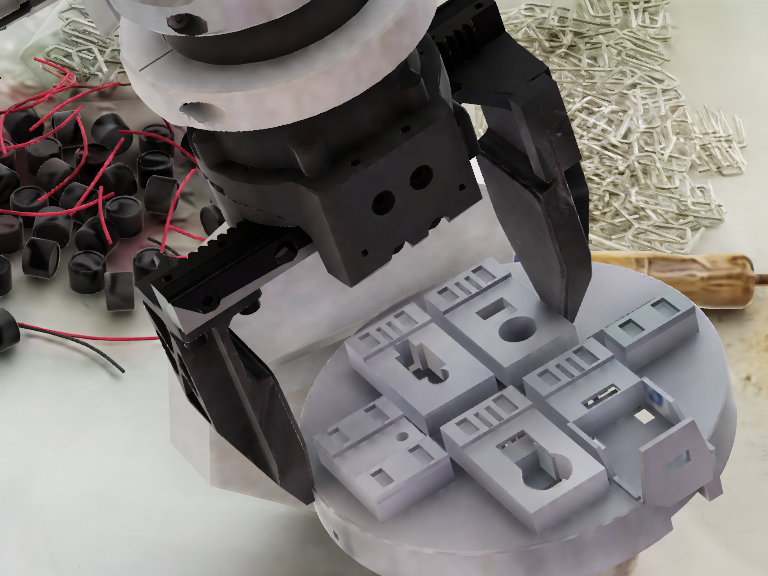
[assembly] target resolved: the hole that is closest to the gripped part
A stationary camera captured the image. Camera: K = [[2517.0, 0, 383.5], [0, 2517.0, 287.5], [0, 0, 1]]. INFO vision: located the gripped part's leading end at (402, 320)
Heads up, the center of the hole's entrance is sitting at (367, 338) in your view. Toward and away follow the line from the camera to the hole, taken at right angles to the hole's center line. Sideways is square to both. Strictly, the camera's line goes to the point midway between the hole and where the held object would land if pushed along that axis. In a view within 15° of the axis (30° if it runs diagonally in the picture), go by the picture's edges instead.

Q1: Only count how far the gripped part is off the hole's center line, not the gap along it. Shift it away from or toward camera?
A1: Toward
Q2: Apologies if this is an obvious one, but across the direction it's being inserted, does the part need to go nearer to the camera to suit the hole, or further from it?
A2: nearer
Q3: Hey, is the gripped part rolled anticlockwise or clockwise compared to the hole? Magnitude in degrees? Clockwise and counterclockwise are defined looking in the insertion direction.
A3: anticlockwise, 11.4°
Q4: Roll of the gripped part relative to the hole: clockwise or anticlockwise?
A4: anticlockwise
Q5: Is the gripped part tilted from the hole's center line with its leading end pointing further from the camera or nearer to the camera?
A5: further
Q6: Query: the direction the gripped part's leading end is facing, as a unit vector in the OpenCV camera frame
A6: [-0.51, -0.44, 0.74]
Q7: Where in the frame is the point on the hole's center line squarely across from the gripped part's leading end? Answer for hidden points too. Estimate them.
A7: (370, 341)
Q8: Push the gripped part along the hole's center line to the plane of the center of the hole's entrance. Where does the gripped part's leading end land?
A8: (399, 317)
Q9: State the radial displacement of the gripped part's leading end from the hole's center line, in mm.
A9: 10.3 mm
